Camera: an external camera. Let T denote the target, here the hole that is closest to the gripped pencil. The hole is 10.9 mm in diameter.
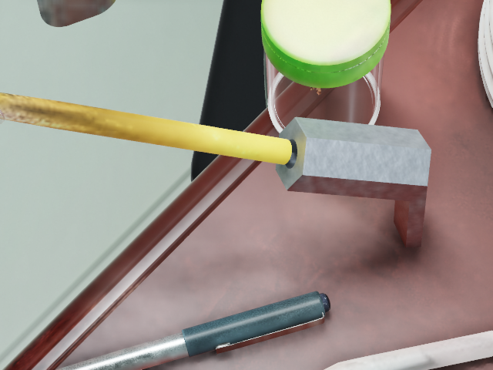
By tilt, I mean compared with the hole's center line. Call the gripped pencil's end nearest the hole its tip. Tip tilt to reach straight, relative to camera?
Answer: 8° toward the camera.

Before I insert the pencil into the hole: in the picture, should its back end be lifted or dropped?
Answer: Dropped

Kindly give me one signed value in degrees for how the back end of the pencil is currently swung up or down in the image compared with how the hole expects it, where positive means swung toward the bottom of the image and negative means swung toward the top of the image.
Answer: -3°
